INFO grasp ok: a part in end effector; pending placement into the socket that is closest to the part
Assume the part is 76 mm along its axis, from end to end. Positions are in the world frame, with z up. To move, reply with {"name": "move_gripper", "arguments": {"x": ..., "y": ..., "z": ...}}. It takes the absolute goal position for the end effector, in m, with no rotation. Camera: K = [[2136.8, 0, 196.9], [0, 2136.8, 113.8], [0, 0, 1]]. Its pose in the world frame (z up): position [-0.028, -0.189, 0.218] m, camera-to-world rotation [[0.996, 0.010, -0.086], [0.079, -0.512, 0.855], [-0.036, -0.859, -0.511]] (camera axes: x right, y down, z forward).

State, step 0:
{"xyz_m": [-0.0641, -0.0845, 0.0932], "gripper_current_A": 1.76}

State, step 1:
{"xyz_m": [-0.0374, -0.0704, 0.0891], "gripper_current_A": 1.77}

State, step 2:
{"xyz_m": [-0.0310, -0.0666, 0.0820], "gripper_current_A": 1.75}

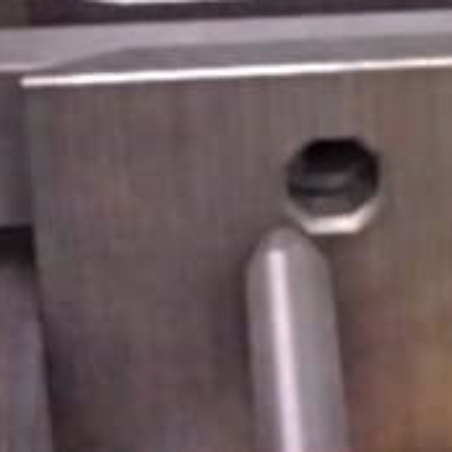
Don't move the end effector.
{"name": "move_gripper", "arguments": {"x": -0.0310, "y": -0.0666, "z": 0.0820}}
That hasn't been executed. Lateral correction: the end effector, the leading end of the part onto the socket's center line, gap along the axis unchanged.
{"name": "move_gripper", "arguments": {"x": -0.0258, "y": -0.0661, "z": 0.0869}}
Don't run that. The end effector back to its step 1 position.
{"name": "move_gripper", "arguments": {"x": -0.0374, "y": -0.0704, "z": 0.0891}}
